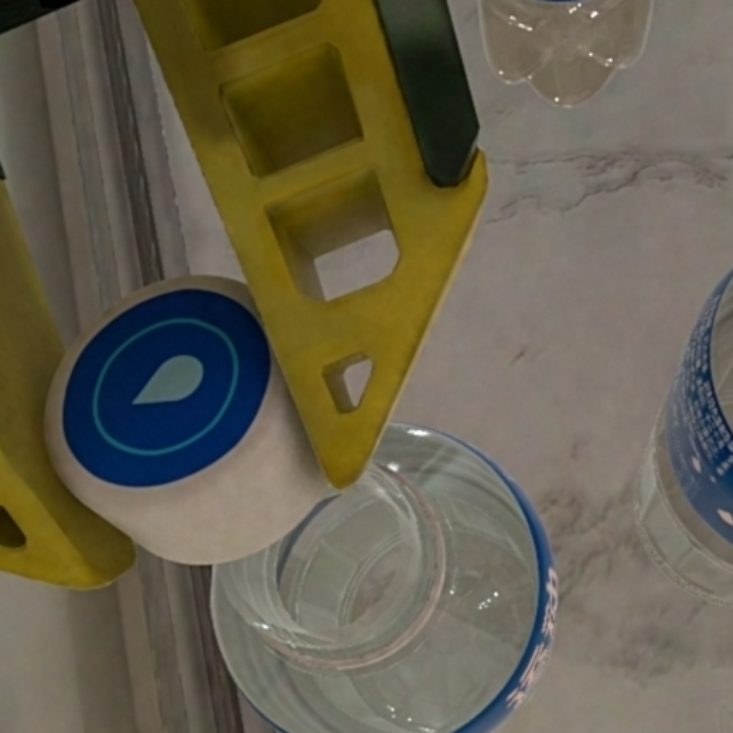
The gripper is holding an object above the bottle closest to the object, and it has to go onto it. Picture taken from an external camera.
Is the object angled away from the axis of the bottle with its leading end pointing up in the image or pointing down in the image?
Down
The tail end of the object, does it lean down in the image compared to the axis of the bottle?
No
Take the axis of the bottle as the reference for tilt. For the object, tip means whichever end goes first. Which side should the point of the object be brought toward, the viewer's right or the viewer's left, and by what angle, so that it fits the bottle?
The viewer's left, 6°
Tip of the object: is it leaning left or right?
Right.
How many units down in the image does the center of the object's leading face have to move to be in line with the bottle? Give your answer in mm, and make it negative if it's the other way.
11
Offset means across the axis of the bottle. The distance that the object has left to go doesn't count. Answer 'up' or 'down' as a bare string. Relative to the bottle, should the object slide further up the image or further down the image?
down
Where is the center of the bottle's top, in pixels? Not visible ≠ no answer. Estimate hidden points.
(312, 543)
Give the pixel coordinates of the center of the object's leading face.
(224, 446)
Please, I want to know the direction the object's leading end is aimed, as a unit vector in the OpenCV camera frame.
[0.22, 0.40, 0.89]
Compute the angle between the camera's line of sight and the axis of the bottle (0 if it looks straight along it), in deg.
17°
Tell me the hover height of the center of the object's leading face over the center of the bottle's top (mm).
9 mm
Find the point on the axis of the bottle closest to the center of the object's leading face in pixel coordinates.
(293, 531)
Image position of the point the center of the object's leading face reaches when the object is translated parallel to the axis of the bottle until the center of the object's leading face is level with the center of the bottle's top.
(247, 464)
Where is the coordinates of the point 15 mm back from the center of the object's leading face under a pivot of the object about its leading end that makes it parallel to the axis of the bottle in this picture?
(176, 409)
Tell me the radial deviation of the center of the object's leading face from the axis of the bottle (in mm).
14 mm
